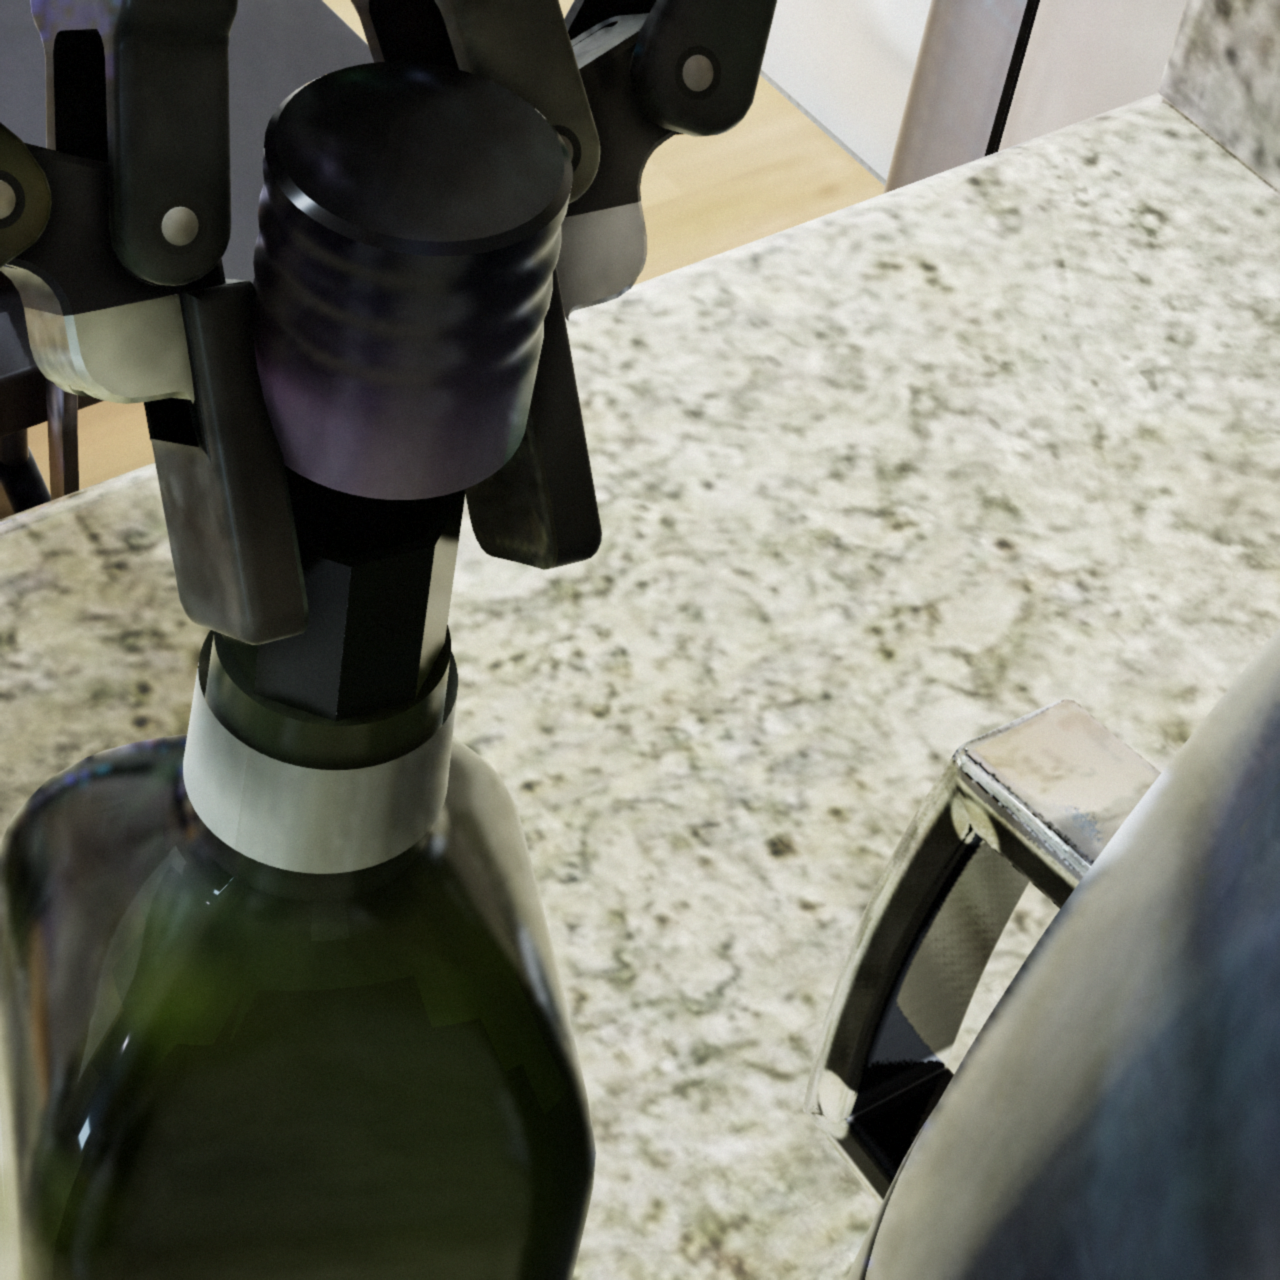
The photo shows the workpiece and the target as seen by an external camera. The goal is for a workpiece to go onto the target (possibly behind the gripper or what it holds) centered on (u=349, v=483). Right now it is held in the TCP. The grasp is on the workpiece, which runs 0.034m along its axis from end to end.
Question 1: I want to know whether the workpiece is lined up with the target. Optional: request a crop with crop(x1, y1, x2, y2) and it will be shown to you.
crop(0, 0, 790, 790)
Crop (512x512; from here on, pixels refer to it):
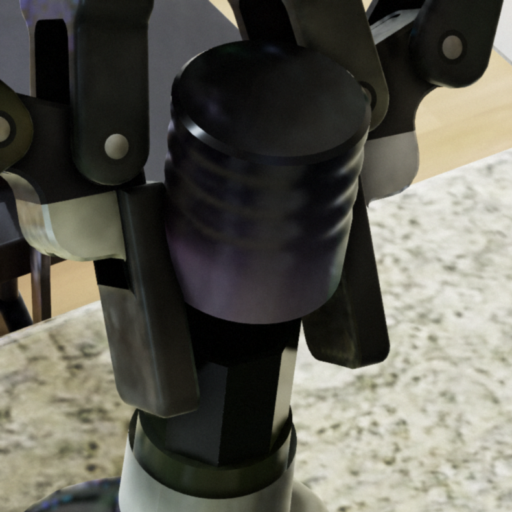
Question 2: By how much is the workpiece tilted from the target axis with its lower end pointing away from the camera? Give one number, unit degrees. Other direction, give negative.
0
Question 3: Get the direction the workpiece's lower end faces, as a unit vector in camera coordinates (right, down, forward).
[-0.16, 0.68, 0.71]
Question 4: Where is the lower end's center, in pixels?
[249, 259]
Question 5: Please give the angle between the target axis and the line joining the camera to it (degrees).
47
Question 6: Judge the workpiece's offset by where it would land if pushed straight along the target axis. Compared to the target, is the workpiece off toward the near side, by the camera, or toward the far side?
Toward the near side, 0.6 mm.
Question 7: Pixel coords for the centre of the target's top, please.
[226, 313]
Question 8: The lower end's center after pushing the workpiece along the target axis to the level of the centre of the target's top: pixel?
[242, 317]
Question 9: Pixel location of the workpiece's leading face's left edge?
[155, 247]
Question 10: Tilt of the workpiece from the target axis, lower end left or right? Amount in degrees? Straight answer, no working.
1° left
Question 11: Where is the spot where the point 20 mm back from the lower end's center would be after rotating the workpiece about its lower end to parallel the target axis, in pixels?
[259, 165]
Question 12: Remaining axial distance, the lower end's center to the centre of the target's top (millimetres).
13.4 mm
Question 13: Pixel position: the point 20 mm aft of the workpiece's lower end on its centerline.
[262, 166]
